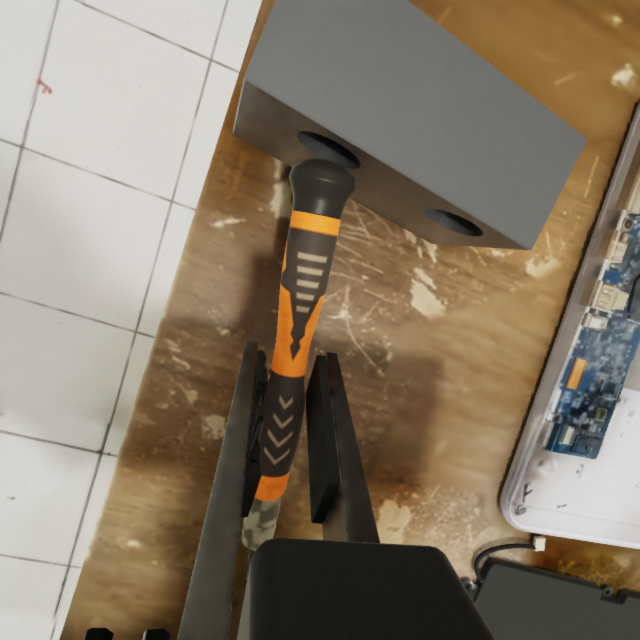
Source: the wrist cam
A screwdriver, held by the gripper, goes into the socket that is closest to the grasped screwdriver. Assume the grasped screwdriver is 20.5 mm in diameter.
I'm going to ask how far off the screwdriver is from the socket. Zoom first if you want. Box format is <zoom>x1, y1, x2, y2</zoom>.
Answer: <zoom>100, 10, 470, 380</zoom>
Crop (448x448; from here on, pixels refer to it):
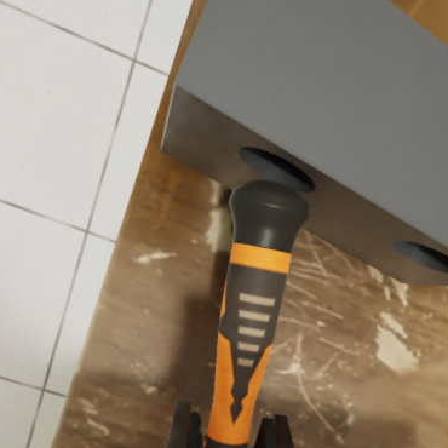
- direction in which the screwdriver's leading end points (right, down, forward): [0.19, -0.96, -0.21]
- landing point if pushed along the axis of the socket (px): (281, 166)
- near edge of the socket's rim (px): (282, 158)
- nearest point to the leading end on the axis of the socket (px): (270, 185)
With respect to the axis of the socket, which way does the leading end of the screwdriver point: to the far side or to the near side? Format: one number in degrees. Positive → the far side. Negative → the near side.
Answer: -5
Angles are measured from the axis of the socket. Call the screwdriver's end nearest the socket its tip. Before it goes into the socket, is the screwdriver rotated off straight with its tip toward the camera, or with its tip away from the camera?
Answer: It's rotated with its tip toward the camera.
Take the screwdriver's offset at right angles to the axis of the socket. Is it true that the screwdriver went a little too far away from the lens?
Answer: No
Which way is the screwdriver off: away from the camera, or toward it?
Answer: toward
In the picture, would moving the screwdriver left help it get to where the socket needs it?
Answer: Yes
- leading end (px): (274, 181)
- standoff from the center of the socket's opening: 4 mm
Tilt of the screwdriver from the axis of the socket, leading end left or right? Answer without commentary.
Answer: left
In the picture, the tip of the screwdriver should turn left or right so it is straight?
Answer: right
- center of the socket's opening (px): (276, 170)
